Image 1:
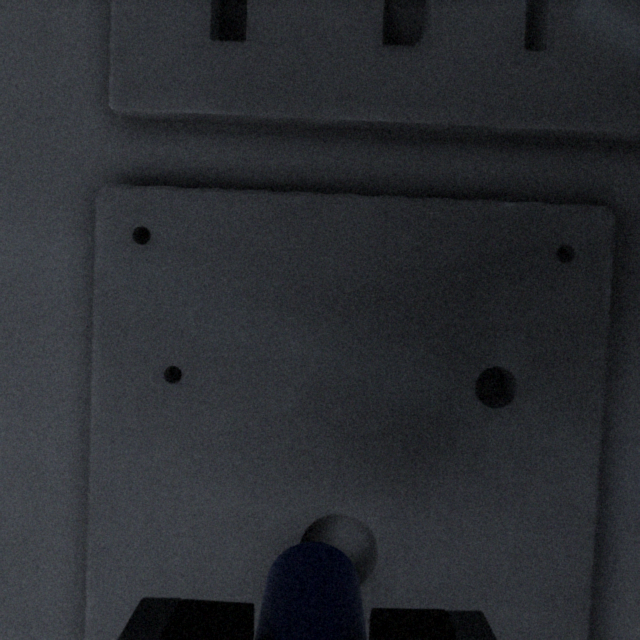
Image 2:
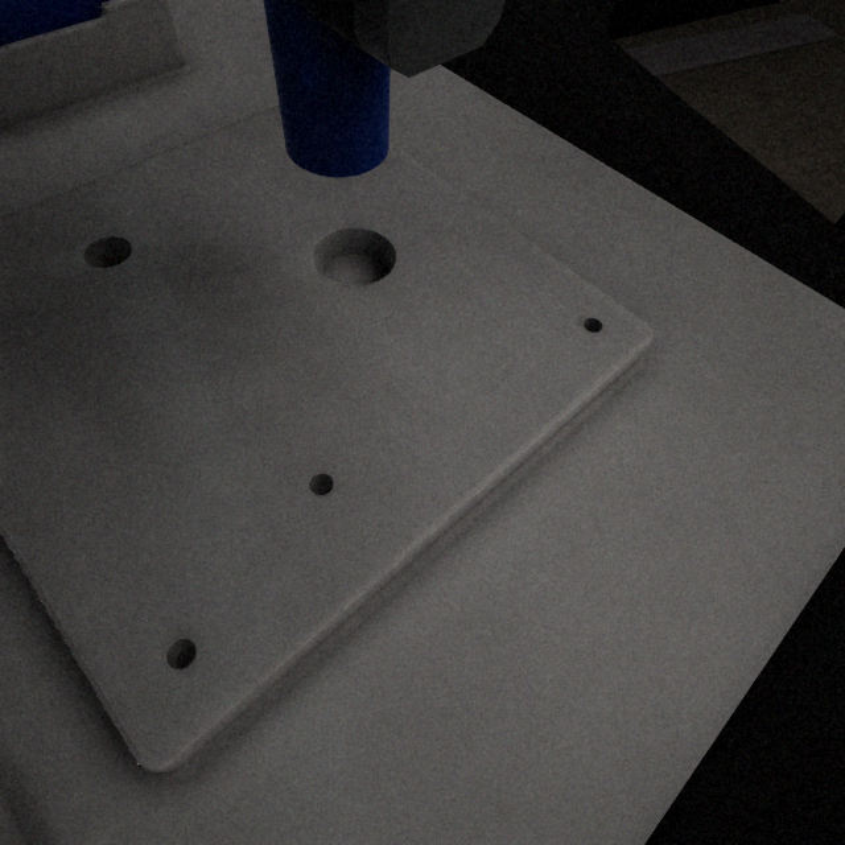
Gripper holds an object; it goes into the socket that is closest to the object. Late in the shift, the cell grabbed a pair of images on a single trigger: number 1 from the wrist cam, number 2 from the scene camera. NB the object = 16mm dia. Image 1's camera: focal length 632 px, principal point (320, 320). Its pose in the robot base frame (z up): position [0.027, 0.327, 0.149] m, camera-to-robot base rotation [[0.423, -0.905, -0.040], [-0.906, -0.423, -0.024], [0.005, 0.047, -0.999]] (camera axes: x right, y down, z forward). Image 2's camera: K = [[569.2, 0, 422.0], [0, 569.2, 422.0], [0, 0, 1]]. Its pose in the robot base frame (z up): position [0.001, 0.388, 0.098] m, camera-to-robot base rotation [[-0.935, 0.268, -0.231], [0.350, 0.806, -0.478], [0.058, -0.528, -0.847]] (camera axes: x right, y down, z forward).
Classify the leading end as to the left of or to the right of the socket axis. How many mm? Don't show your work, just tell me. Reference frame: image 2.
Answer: 1.7 mm left
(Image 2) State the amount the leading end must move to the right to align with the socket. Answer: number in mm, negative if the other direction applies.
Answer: 1.7
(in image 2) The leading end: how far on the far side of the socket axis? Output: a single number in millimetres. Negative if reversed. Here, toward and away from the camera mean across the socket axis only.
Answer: -8.3
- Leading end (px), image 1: (312, 586)
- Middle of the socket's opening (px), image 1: (338, 553)
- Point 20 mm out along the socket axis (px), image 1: (342, 597)
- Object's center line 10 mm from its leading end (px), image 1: (311, 616)
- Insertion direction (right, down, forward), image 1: [-0.01, -0.05, 1.00]
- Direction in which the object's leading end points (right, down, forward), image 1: [0.00, -0.05, 1.00]
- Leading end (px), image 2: (337, 147)
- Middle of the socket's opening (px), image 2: (354, 255)
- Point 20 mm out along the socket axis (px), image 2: (349, 168)
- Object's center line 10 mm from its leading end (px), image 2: (333, 82)
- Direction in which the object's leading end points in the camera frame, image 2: [-0.06, 0.52, 0.85]
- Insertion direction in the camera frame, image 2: [-0.06, 0.53, 0.85]
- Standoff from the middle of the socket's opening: 29.3 mm
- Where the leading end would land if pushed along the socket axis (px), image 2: (347, 284)
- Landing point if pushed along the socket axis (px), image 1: (313, 523)
